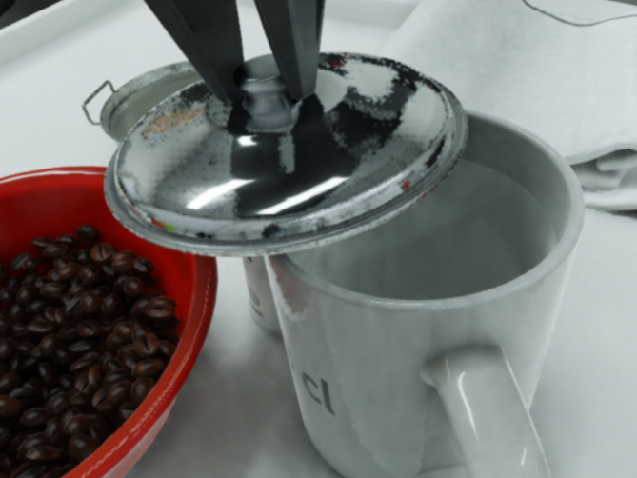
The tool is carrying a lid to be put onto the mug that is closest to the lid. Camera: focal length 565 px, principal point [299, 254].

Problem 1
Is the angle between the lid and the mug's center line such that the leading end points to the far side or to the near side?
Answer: Near side
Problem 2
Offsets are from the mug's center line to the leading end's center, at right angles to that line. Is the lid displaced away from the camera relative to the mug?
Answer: Yes
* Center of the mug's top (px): [413, 184]
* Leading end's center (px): [281, 141]
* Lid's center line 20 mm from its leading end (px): [266, 68]
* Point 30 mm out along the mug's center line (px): [416, 73]
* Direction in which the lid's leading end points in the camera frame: [0.17, 0.75, 0.64]
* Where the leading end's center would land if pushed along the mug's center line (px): [285, 165]
